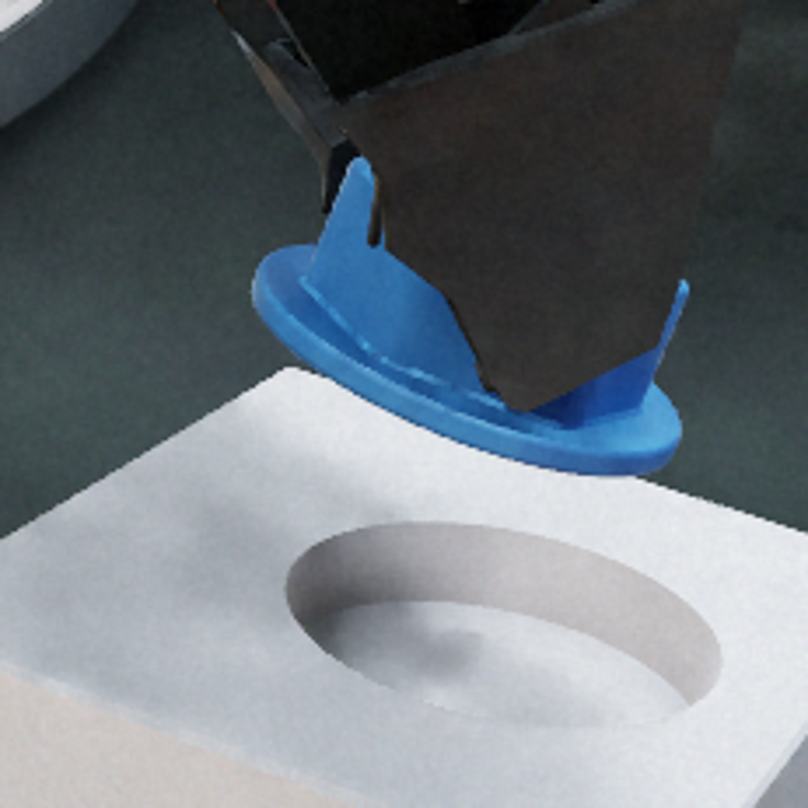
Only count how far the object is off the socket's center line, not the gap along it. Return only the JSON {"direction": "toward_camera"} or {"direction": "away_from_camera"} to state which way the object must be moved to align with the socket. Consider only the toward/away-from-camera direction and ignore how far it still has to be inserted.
{"direction": "away_from_camera"}
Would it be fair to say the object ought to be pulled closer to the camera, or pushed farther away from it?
pushed
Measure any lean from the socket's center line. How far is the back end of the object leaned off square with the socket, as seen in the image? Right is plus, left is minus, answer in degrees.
11°
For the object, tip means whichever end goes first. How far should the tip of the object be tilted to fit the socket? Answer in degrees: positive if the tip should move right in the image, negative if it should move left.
+11°
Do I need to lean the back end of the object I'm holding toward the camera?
Yes.
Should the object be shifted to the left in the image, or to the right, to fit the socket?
It should be shifted to the right.
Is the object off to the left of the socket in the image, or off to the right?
It's off to the left.
